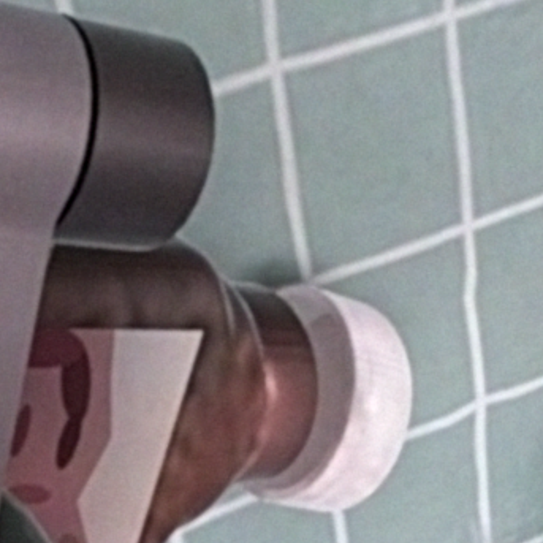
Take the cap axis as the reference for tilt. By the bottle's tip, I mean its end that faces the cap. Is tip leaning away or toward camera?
away

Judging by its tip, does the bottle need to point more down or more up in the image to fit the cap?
down

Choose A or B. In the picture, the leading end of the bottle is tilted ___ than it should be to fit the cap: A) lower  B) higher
B

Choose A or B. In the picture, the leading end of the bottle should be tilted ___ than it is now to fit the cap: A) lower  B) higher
A
